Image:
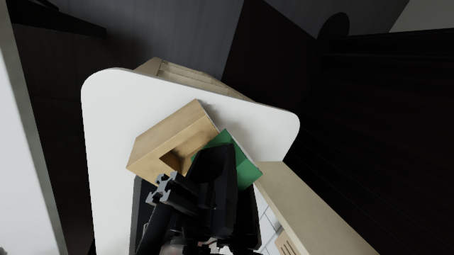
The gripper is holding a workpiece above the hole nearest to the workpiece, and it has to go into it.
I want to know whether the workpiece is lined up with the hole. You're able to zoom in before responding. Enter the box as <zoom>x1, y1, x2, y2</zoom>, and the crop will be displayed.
<zoom>120, 50, 310, 240</zoom>
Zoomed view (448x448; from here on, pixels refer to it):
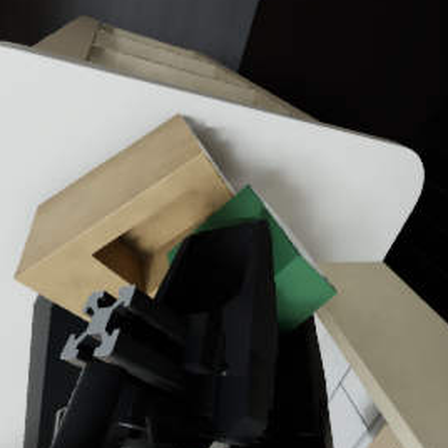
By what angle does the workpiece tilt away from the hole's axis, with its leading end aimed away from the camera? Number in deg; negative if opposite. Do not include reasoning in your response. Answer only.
-1
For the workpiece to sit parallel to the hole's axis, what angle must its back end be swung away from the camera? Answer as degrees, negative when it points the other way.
-1
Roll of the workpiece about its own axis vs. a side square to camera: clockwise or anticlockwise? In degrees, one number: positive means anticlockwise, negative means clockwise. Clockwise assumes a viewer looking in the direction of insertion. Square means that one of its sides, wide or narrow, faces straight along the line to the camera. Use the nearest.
18
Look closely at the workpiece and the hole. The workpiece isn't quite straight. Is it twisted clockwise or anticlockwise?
anticlockwise
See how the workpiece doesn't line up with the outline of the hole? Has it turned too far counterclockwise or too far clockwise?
counterclockwise
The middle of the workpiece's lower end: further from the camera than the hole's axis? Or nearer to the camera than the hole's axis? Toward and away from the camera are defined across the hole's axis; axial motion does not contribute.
Nearer
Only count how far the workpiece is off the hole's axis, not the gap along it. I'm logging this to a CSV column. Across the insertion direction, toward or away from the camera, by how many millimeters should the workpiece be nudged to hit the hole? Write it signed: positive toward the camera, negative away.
-1.8
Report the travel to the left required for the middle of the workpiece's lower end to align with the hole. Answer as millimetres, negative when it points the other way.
21.8
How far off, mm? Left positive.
-21.8 mm
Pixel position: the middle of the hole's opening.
[168, 244]
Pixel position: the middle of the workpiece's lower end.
[227, 236]
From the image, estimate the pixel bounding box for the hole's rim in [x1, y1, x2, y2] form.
[90, 185, 233, 296]
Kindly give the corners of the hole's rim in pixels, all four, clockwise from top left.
[90, 255], [193, 185], [233, 235], [146, 296]
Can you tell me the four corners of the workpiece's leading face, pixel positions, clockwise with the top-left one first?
[165, 253], [247, 183], [283, 221], [210, 282]
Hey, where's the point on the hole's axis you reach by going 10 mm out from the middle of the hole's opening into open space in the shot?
[172, 262]
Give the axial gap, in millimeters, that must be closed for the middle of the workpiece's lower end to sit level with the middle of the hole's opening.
10.4 mm
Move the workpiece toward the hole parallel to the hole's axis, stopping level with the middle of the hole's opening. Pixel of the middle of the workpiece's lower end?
[219, 220]
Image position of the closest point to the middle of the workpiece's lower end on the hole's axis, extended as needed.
[172, 262]
